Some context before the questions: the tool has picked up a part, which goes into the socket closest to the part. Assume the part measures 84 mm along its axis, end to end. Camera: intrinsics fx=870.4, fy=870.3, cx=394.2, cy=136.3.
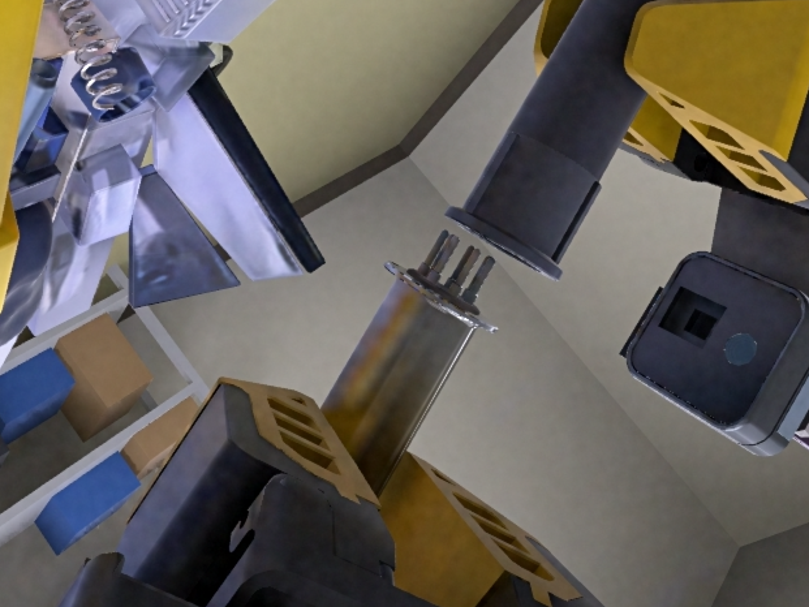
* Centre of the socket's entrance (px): (500, 248)
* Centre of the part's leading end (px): (470, 244)
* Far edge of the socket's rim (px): (498, 249)
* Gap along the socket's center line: 2.9 mm
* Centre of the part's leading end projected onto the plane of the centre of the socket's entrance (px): (477, 233)
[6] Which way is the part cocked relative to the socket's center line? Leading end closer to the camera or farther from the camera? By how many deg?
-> Closer, 1.1°
